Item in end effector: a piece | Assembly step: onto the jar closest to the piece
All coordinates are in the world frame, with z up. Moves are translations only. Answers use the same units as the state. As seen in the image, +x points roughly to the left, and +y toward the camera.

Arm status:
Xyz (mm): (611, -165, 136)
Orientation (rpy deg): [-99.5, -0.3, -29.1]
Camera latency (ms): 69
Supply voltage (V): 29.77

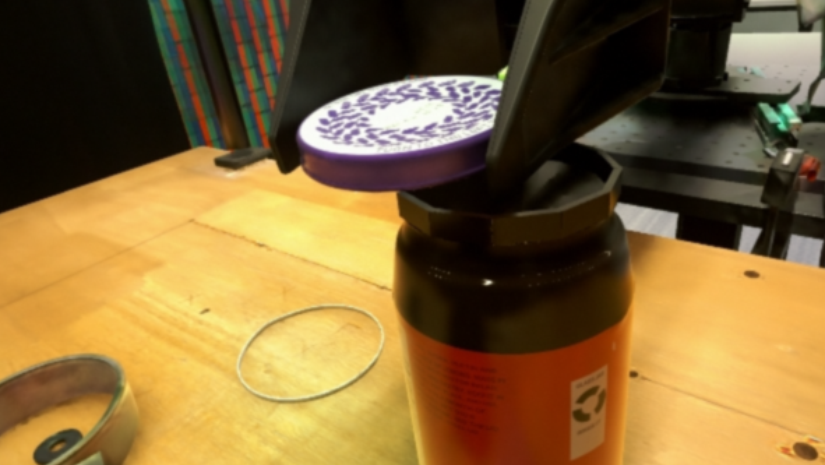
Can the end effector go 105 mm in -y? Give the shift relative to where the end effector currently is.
(0, -105, 0)
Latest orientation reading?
[-99.5, -0.3, -29.1]
